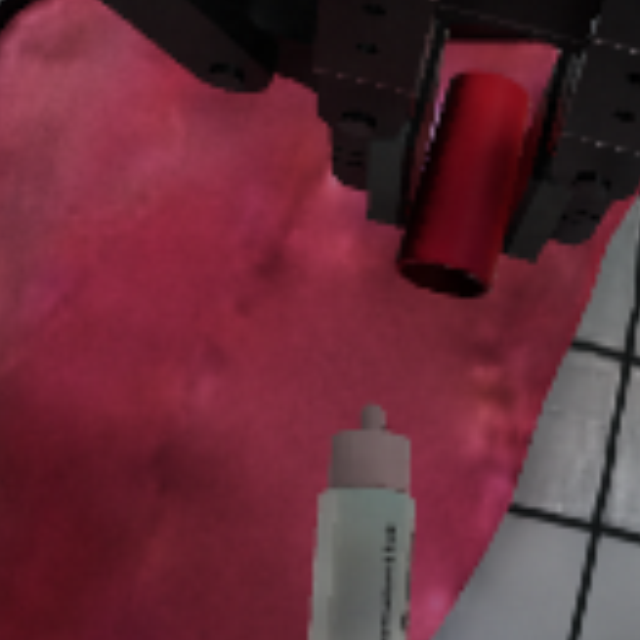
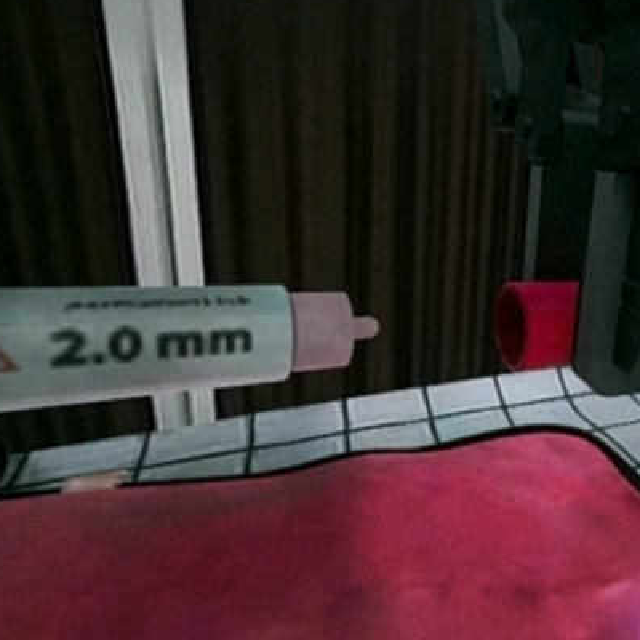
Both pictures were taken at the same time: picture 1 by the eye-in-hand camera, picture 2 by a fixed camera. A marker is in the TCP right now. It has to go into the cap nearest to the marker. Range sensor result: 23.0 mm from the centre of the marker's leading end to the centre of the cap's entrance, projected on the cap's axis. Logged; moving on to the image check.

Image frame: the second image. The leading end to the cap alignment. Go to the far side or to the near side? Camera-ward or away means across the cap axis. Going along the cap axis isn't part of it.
Near side
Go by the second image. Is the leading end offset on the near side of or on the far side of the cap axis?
Far side
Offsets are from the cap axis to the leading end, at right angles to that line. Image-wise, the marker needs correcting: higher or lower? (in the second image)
Lower
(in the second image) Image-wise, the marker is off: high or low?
High
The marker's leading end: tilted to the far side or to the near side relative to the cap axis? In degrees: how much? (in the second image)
Far side, 12 degrees
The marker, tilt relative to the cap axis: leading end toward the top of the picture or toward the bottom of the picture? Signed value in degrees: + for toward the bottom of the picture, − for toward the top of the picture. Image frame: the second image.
0
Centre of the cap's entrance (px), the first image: (442, 280)
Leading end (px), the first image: (373, 403)
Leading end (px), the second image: (378, 326)
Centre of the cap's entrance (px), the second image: (510, 327)
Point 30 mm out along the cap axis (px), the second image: (338, 340)
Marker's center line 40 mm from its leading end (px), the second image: (81, 344)
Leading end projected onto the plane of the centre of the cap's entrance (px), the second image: (498, 318)
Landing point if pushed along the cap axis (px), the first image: (407, 271)
